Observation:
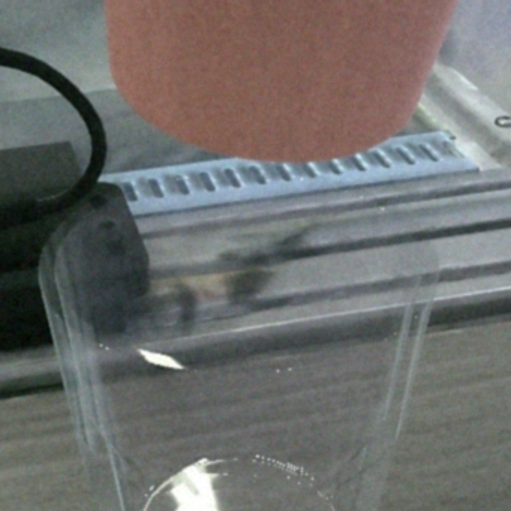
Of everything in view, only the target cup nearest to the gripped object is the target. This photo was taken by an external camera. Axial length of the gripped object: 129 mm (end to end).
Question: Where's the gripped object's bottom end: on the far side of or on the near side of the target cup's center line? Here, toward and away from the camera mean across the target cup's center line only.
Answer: far side
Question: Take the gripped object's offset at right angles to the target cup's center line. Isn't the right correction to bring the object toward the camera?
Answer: Yes
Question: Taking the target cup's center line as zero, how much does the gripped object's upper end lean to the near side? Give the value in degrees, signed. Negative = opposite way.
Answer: +8
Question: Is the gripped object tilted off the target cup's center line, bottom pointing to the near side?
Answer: no
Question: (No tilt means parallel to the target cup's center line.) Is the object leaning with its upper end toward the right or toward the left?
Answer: Its upper end is leaning toward the right.
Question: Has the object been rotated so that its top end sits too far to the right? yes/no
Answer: yes
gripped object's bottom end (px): (262, 82)
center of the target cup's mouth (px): (236, 254)
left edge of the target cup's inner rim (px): (55, 254)
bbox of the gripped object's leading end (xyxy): [113, 11, 412, 169]
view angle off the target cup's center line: 60°
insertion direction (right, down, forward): [0.03, 0.81, 0.59]
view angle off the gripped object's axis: 60°
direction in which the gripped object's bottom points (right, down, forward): [-0.08, 0.71, 0.70]
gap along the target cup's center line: 34.1 mm
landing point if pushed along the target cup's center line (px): (260, 232)
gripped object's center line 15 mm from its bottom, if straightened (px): (263, 6)
